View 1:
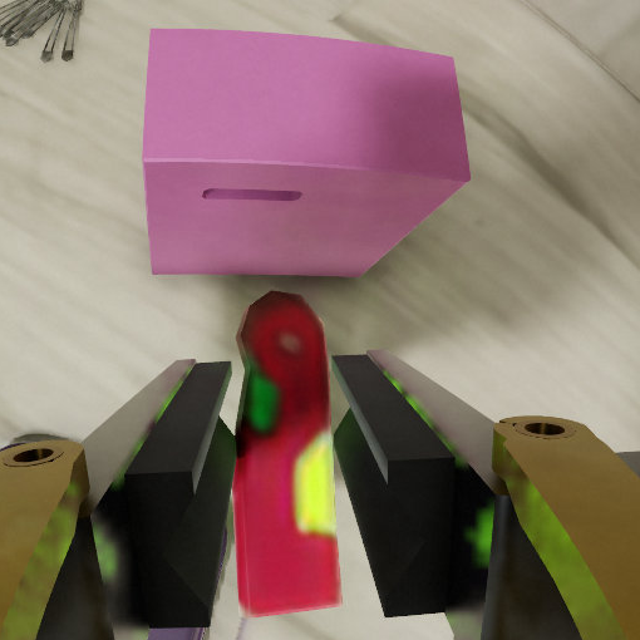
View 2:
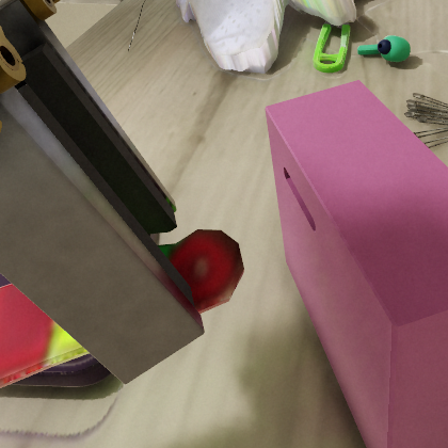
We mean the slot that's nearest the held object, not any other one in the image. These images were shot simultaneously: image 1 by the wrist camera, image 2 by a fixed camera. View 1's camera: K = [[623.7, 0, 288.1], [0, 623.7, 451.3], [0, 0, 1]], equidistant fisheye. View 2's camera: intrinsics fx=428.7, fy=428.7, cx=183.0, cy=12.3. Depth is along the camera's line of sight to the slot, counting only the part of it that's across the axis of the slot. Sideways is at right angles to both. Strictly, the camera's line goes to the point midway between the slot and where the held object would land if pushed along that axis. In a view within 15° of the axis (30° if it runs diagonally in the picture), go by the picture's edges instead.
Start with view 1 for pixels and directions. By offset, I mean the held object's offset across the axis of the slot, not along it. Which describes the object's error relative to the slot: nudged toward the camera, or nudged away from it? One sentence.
It's nudged away from the camera.

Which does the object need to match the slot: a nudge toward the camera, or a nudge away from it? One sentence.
It needs a nudge toward the camera.

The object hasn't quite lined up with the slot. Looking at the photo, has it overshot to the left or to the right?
It has overshot to the right.
